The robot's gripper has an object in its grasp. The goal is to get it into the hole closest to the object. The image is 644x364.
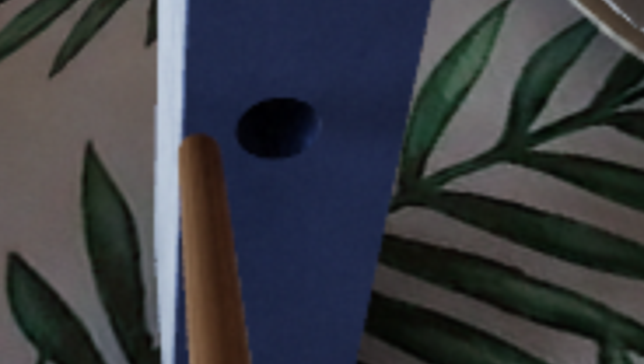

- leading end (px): (198, 143)
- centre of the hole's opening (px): (278, 129)
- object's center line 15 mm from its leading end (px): (212, 284)
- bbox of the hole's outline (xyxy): [235, 97, 321, 159]
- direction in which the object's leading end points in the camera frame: [-0.07, -0.74, 0.67]
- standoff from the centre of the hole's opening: 3 mm
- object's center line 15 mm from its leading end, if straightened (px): (212, 283)
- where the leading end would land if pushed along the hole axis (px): (195, 115)
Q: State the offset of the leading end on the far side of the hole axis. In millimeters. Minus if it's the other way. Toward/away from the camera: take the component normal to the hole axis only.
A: -3
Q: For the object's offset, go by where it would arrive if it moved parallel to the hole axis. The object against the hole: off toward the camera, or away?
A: toward the camera
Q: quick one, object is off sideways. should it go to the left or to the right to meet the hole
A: to the right
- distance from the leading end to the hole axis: 7 mm
